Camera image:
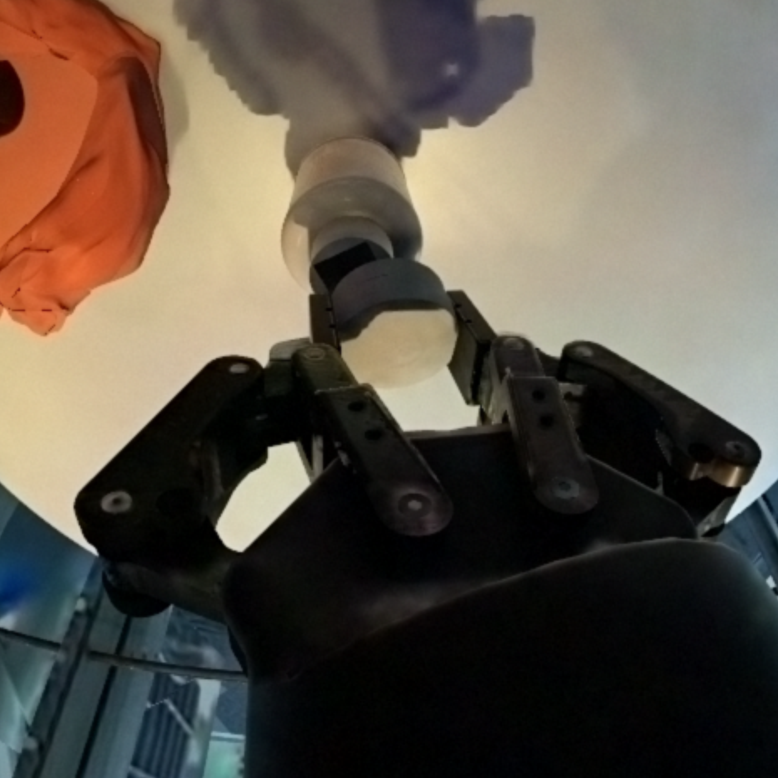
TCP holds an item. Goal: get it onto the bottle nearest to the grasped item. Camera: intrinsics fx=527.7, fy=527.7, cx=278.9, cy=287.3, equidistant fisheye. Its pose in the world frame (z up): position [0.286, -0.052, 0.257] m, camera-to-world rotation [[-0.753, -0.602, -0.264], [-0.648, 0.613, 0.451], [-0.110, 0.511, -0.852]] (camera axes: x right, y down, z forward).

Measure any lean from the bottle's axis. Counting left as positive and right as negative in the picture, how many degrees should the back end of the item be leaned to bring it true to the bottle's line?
4.2°

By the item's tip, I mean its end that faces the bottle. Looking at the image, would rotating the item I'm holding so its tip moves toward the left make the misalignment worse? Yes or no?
Yes

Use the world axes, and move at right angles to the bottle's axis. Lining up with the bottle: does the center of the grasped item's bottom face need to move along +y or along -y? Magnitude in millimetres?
+y, 8 mm

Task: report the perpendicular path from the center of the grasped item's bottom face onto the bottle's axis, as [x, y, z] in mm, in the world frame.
[7.9, 8.1, 0.0]

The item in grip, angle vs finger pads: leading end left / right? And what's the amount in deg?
right, 0.4 degrees

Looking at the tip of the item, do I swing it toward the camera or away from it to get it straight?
Away

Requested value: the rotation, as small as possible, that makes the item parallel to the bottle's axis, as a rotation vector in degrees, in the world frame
[3, 10, 0]

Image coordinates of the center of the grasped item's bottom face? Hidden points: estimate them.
(388, 305)

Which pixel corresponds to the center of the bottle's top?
(352, 276)

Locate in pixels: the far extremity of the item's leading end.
(388, 345)

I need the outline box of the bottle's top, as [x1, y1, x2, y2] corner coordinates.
[308, 237, 396, 313]

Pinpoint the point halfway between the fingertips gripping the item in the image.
(385, 318)

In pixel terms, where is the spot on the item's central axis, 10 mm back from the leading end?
(392, 327)

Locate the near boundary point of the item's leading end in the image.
(386, 258)

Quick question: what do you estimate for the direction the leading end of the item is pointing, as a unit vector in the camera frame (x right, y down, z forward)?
[0.01, -0.64, 0.77]

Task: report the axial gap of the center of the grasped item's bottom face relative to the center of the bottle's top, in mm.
19 mm

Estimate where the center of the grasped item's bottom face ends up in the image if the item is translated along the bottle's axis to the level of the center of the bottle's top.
(384, 276)

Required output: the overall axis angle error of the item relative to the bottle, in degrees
10.7 degrees
